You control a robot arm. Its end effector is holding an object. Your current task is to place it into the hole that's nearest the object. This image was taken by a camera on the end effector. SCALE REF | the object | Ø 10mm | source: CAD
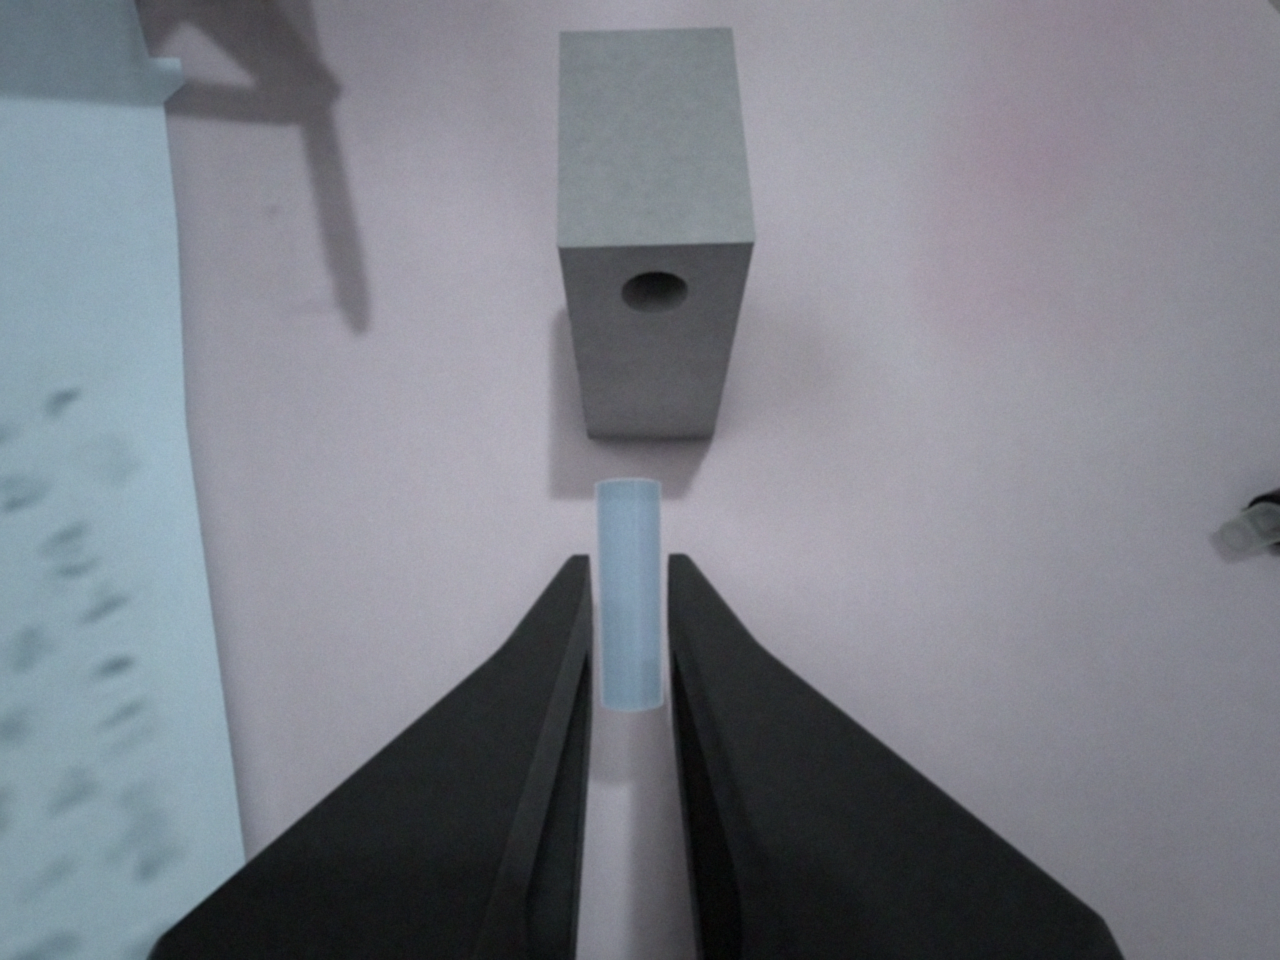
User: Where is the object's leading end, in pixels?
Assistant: [627, 479]
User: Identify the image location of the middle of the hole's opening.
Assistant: [654, 293]
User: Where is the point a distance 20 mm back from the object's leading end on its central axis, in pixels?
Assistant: [630, 612]
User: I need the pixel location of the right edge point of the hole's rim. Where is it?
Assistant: [689, 291]
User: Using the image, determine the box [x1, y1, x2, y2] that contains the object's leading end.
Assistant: [595, 476, 660, 482]
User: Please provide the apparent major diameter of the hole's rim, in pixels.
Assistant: 69
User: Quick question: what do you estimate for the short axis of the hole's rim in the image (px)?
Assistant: 41
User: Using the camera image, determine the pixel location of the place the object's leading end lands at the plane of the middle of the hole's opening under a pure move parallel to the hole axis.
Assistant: [623, 326]
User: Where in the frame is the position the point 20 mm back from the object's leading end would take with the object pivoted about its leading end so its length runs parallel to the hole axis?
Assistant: [631, 609]
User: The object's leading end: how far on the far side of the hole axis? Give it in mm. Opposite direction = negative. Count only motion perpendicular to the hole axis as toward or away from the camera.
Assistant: 8.8
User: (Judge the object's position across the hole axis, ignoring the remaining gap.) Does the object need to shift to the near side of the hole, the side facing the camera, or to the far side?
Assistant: near
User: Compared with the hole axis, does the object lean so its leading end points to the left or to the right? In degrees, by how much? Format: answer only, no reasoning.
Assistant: 1° right
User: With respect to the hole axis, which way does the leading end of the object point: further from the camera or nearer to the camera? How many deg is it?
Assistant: 17° nearer
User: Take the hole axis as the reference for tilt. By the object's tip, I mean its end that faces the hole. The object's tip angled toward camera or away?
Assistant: toward
